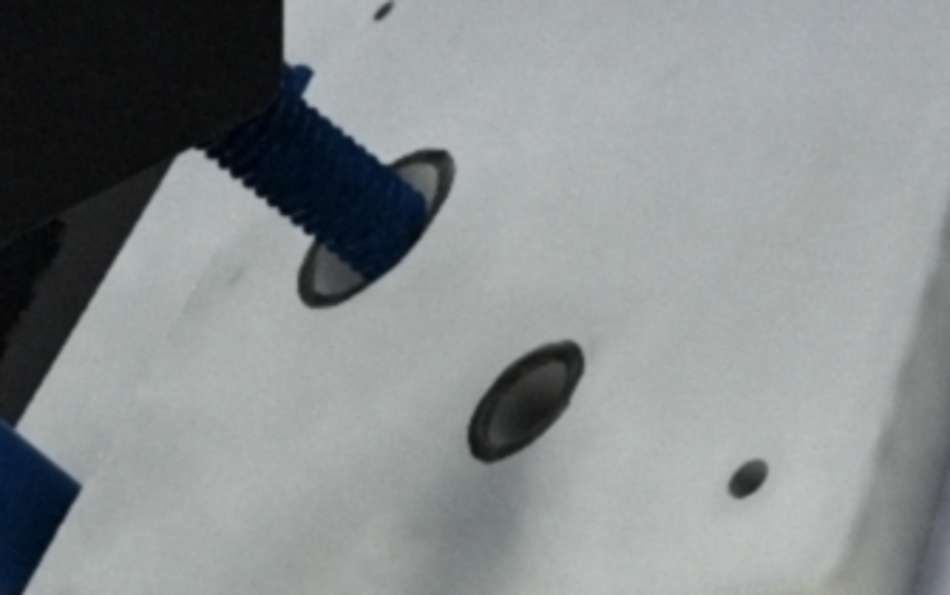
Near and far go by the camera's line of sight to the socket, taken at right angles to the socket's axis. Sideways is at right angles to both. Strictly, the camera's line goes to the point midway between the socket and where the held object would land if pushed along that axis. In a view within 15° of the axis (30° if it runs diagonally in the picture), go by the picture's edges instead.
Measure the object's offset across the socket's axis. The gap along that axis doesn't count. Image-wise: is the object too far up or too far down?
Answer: Too far up
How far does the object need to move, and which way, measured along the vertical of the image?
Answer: 2 mm toward the bottom
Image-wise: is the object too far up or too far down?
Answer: Too far up
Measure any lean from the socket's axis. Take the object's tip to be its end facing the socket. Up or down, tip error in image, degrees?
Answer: Up 5°
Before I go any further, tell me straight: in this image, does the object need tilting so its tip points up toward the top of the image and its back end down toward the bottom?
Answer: No
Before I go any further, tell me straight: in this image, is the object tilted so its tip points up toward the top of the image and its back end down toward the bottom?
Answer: Yes
